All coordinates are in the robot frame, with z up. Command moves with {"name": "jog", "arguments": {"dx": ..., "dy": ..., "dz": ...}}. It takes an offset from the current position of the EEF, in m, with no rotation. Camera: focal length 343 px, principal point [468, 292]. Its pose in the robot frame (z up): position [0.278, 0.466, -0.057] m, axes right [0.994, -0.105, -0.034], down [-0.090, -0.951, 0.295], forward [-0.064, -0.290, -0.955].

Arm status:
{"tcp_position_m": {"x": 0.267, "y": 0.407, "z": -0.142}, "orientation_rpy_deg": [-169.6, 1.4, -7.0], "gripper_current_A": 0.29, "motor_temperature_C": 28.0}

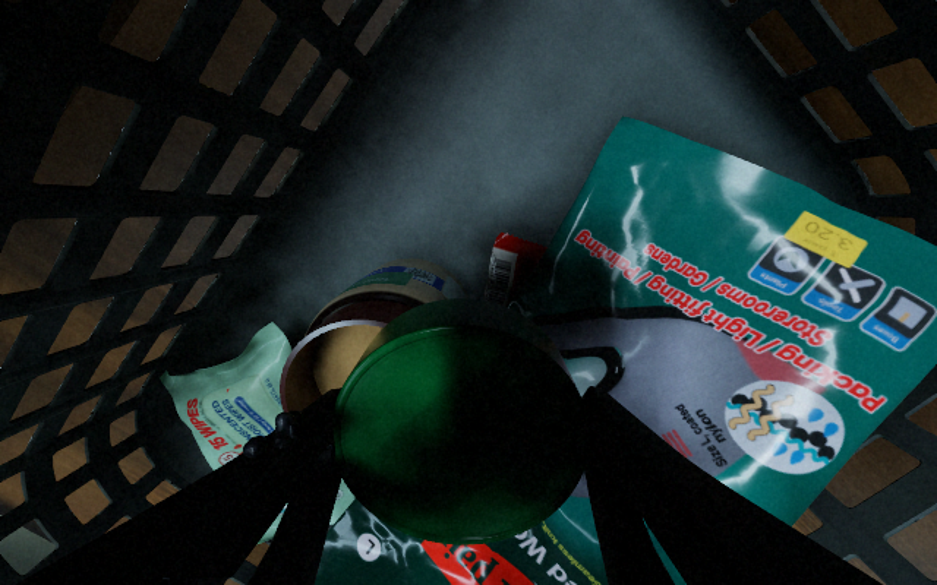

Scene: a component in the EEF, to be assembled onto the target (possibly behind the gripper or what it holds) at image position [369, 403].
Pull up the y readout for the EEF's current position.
0.407

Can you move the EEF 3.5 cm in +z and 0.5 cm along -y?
{"name": "jog", "arguments": {"dx": 0.000, "dy": -0.005, "dz": 0.035}}

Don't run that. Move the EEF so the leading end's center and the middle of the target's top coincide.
{"name": "jog", "arguments": {"dx": -0.031, "dy": -0.001, "dz": -0.003}}
